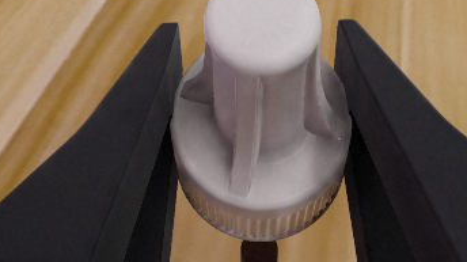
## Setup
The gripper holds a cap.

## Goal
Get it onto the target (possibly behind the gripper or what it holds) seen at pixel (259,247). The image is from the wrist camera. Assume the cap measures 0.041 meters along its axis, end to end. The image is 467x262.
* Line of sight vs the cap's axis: 22°
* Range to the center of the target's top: 13.9 cm

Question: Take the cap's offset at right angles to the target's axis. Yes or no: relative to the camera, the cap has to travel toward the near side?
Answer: Yes

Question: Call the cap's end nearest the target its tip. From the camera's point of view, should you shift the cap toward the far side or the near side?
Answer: The near side
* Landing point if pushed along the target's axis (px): [259, 238]

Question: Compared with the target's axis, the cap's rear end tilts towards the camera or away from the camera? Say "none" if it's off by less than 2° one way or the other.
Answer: Towards

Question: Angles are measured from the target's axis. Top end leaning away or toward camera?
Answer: toward
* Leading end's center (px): [260, 146]
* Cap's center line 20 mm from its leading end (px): [261, 91]
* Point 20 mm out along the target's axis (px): [260, 179]
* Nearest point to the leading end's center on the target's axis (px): [260, 155]
